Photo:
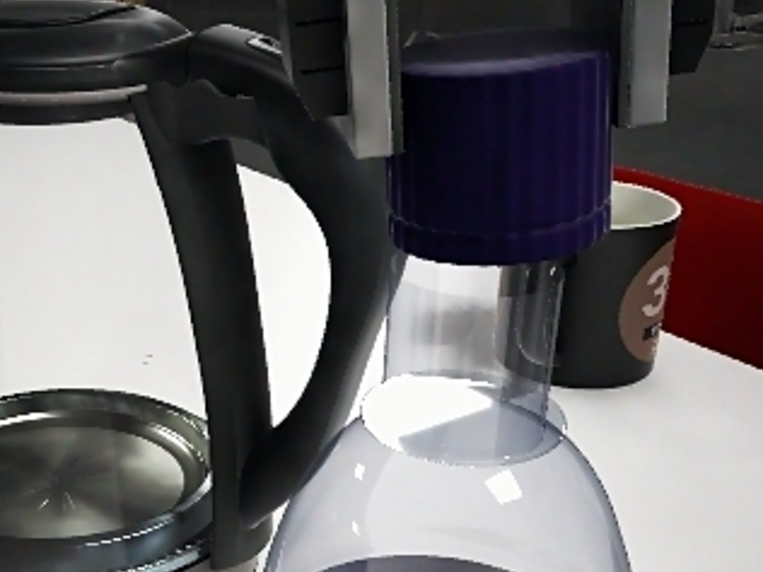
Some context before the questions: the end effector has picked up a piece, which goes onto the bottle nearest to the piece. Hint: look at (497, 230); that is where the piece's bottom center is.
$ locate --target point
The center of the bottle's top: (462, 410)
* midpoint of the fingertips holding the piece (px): (492, 123)
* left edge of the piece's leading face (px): (388, 234)
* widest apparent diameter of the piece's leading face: 222 px
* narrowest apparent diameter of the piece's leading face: 72 px
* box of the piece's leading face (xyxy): [388, 197, 610, 269]
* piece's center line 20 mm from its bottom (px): (495, 86)
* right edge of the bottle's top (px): (568, 420)
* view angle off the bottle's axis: 64°
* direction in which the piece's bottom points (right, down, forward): [0.13, 0.89, 0.43]
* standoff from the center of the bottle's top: 31 mm
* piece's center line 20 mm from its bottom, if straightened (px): (512, 85)
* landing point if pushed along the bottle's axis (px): (476, 428)
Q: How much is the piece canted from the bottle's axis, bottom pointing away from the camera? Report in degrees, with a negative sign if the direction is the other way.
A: 2
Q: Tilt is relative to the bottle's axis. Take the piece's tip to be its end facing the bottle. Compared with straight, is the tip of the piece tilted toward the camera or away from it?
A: The tip is tilted 2° away from the camera.
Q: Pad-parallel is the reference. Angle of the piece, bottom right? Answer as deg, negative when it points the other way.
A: 0
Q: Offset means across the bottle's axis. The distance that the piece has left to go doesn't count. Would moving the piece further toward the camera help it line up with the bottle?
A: No
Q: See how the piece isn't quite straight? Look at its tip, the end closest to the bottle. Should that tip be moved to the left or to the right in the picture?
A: Left
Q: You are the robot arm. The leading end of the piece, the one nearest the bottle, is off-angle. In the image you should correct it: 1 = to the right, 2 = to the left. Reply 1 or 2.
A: 2
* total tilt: 6°
